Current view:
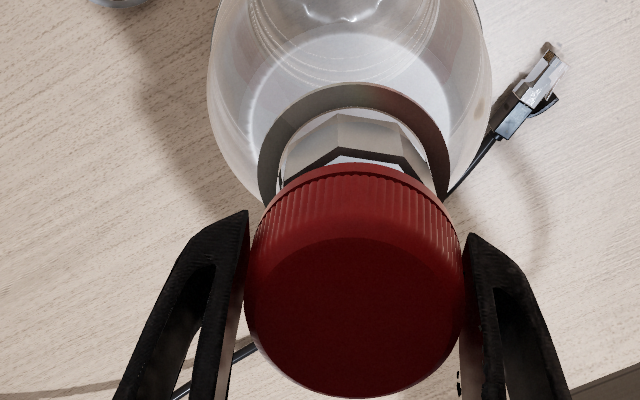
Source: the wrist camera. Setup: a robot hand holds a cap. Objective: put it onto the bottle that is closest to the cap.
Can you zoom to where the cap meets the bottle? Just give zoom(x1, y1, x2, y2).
zoom(220, 80, 520, 380)
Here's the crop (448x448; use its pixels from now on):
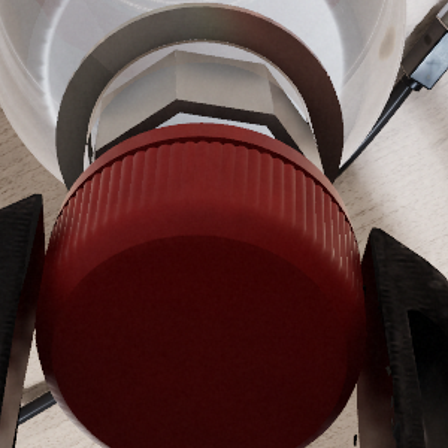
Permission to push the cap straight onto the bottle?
No. Tilt the cap's rear end 3 degrees to the right, pivoting on its leading end. Move the cap 3.3 mm nearer to the camera. Then guide it straight on.
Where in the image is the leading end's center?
(203, 259)
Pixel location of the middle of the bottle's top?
(203, 211)
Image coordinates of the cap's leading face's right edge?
(356, 255)
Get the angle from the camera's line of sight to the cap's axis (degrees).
32
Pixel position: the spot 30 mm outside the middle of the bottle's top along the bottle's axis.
(214, 394)
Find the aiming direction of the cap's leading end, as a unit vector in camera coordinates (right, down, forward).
[0.07, -0.47, 0.88]
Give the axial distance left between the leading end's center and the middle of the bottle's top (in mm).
4.1
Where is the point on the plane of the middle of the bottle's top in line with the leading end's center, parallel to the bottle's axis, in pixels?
(201, 238)
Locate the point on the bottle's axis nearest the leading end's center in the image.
(204, 231)
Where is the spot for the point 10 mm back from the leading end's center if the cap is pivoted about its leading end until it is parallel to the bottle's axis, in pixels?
(206, 315)
